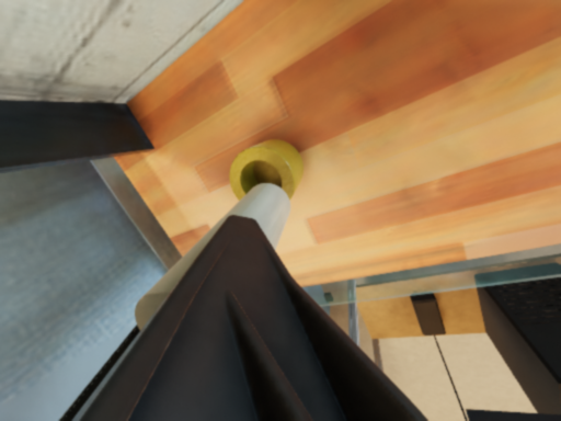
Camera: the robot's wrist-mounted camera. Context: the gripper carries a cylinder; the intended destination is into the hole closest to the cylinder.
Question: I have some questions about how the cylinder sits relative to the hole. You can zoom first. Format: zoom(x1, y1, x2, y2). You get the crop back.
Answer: zoom(210, 120, 340, 250)
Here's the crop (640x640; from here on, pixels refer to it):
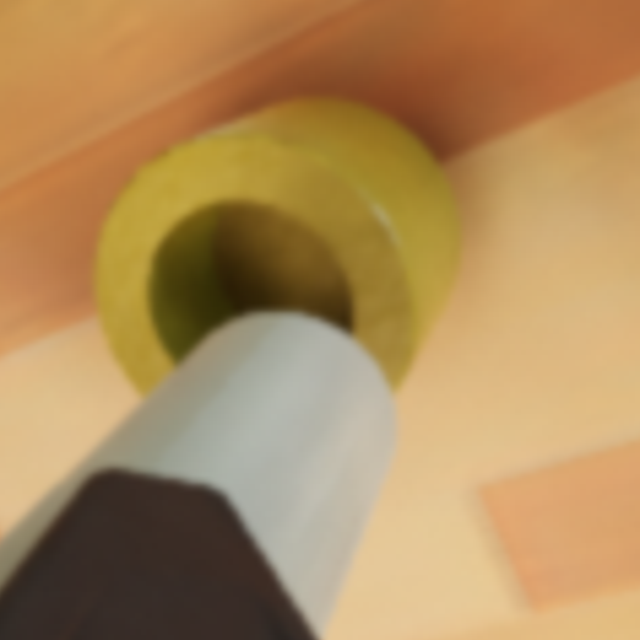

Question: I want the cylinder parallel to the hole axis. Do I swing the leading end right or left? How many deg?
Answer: right, 3°

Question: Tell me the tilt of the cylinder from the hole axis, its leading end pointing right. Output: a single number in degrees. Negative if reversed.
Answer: -3

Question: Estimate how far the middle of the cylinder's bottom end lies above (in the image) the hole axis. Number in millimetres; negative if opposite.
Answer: -6.5

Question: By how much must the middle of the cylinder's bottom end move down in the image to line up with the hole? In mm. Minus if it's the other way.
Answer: -6.5

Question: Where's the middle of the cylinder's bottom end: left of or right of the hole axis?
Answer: right
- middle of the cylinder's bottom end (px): (286,419)
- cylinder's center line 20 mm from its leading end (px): (241,488)
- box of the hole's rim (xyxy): [147, 200, 354, 407]
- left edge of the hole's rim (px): (147,300)
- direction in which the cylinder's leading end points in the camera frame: [0.20, -0.41, 0.89]
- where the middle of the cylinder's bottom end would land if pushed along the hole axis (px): (334,357)
